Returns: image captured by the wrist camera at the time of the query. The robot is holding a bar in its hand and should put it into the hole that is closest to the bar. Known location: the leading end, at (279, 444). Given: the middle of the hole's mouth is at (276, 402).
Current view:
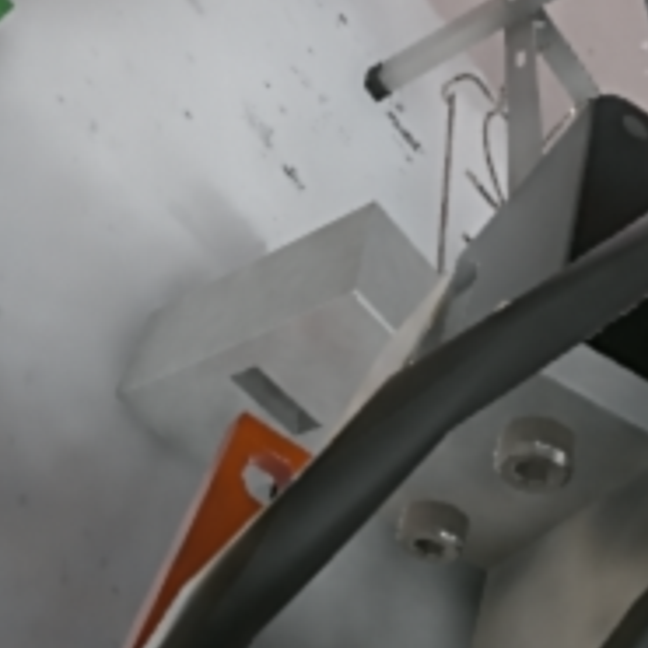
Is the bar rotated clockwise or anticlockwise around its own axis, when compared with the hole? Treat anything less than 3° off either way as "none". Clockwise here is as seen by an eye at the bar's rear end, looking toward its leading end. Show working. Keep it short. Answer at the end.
Across its leading end, its midline runs from (237, 416) to (320, 470)
Matched to the hole, that would run from (247, 411) to (309, 475)
So it's rolled about 18° anticlockwise
So: anticlockwise
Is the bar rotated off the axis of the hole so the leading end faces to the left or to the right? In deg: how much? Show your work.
Leading end at (279, 444)
20 mm back along its center line: (251, 509)
If it were straight, that would be at (261, 513)
The difference has a component of 10.4 px to the left
At about 4.52 px/mm, that's 10.4 / 4.52 = 2.3 mm
Its rear end leans asin(2.3 / 20) = 7° that way, so its leading end points to the right
So: right, 7°
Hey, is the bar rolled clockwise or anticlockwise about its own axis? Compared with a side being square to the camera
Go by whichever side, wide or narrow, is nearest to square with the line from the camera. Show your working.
Across its leading end, its midline runs from (237, 416) to (320, 470)
Square to the camera, that would run from (232, 424) to (326, 463)
So it's rolled about 17° clockwise
So: clockwise
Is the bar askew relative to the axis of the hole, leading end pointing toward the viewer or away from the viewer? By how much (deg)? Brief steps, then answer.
Leading end at (279, 444)
20 mm back along its center line: (251, 509)
If it were straight, that would be at (261, 513)
The difference has a component of 1.4 px toward the viewer
At about 2.29 px/mm, that's 1.4 / 2.29 = 0.6 mm
Its rear end leans asin(0.6 / 20) = 2° that way, so its leading end points away from the viewer
So: away, 2°
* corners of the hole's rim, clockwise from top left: (228, 377), (256, 365), (322, 426), (294, 436)
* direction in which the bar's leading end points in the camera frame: [0.24, -0.51, 0.83]
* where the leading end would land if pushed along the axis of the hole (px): (288, 407)
